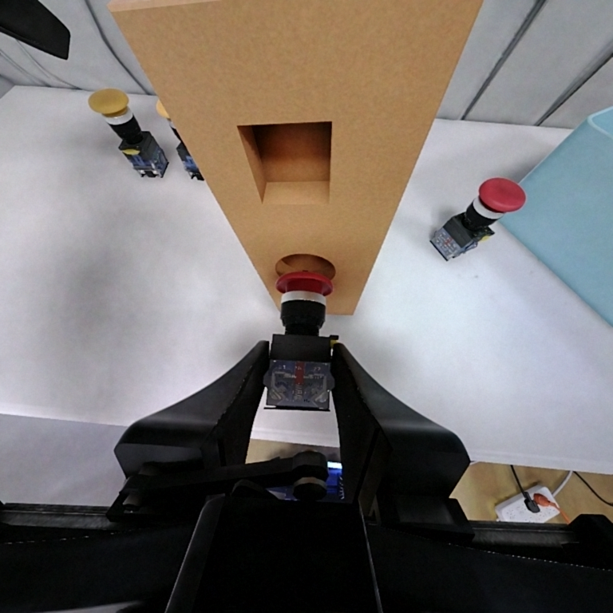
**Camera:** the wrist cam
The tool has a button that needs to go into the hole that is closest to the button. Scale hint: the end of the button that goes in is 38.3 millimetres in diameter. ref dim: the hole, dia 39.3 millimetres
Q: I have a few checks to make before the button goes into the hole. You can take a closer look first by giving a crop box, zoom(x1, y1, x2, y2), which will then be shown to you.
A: zoom(180, 230, 450, 500)
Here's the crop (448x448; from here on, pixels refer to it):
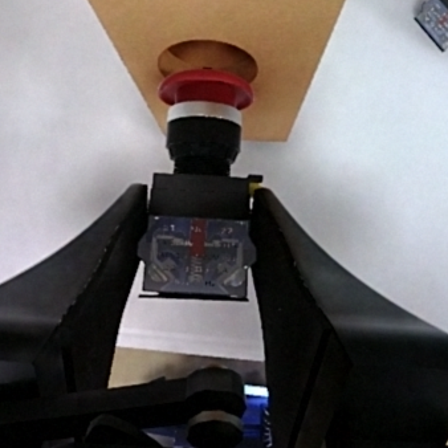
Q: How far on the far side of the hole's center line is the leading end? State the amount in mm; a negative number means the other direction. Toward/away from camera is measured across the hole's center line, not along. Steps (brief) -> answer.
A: Leading end at (206, 85), hole at (207, 69)
Gap along the axis ≈ 3.9 mm
Pushed straight in, it lands at (207, 76)
Its miss has a component of 6.7 px further from the camera
Scale that way ≈ 1.28 px/mm
Offset = 6.7 / 1.28 = 5.2 mm
Final answer: 5.2
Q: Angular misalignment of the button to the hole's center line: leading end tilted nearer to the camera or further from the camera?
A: Nearer
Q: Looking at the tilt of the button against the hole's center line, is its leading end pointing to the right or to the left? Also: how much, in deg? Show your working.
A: Leading end at (206, 85)
50 mm back along its center line: (198, 213)
If it were straight, that would be at (196, 211)
The difference has a component of 3.0 px to the right
At about 2.82 px/mm, that's 3.0 / 2.82 = 1.1 mm
Its tail end leans asin(1.1 / 50) = 1° that way, so its leading end points to the left
Final answer: 1° left
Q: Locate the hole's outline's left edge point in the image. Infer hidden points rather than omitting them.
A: (157, 65)
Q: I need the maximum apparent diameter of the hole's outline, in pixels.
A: 101
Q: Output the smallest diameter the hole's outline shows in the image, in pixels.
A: 53
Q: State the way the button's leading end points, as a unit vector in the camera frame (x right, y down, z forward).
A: [0.05, -0.96, 0.28]
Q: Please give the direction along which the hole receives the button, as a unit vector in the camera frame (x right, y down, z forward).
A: [0.07, -0.93, 0.37]
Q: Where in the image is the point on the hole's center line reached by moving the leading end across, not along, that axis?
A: (206, 78)
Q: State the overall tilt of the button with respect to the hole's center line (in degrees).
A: 6
